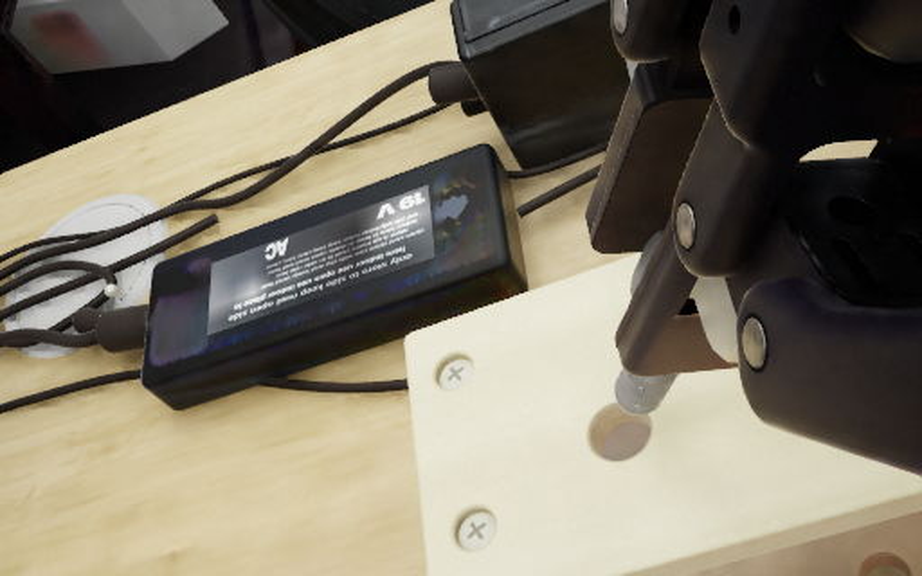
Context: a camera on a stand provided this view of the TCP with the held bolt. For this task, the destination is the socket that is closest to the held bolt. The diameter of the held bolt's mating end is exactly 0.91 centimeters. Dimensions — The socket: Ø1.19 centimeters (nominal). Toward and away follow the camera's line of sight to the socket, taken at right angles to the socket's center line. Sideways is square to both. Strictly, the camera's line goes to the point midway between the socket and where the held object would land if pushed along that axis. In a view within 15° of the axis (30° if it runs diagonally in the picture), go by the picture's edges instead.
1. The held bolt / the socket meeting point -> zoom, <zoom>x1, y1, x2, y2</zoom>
<zoom>530, 330, 750, 550</zoom>
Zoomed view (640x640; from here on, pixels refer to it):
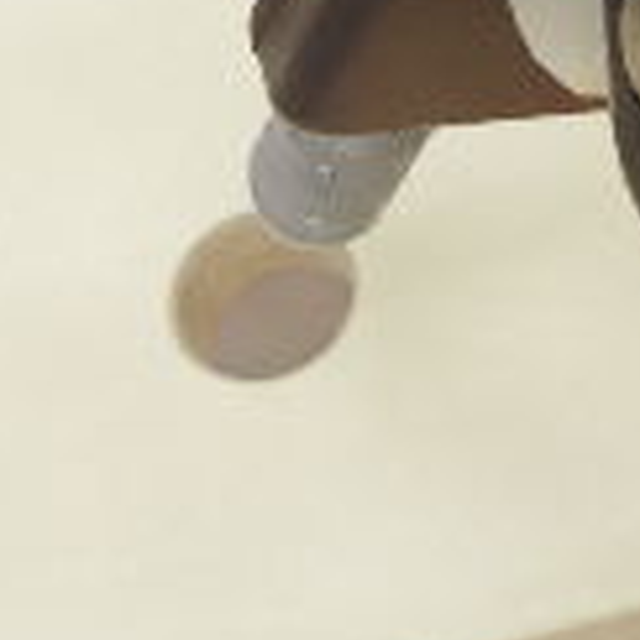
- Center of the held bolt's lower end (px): (301, 208)
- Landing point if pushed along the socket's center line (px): (338, 270)
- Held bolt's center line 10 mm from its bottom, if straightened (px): (257, 134)
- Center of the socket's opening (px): (260, 294)
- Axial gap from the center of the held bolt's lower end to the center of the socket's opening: 9.0 mm
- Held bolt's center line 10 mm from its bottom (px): (337, 145)
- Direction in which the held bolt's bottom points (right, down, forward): [-0.08, 0.48, 0.87]
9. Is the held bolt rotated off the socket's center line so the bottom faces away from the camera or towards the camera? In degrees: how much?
18° away
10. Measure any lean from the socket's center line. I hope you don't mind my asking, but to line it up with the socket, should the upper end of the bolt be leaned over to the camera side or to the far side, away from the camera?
Far side
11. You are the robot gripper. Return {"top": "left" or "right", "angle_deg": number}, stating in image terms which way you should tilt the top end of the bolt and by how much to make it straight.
{"top": "left", "angle_deg": 22}
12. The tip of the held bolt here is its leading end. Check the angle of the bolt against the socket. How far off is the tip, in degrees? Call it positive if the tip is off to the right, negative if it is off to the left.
-22°
